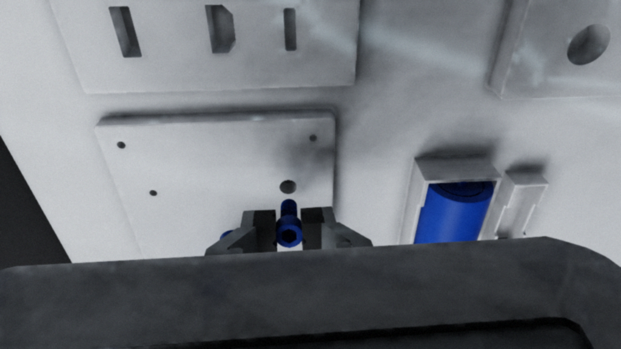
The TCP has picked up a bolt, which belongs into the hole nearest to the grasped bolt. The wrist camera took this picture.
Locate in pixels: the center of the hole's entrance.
[288, 187]
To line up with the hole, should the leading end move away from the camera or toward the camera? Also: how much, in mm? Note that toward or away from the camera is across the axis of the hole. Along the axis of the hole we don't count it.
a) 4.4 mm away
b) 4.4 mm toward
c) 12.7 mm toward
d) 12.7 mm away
b
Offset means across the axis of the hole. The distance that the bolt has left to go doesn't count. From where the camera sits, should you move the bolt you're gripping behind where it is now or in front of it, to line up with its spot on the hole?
In front
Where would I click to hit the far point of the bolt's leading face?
[288, 212]
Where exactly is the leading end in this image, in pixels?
[288, 205]
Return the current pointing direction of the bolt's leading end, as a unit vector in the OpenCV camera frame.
[-0.06, -0.41, 0.91]
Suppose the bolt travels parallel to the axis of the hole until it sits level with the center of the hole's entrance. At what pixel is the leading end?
[288, 193]
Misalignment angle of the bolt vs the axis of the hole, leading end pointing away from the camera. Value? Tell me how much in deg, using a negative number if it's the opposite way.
12
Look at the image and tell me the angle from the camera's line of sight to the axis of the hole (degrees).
38°
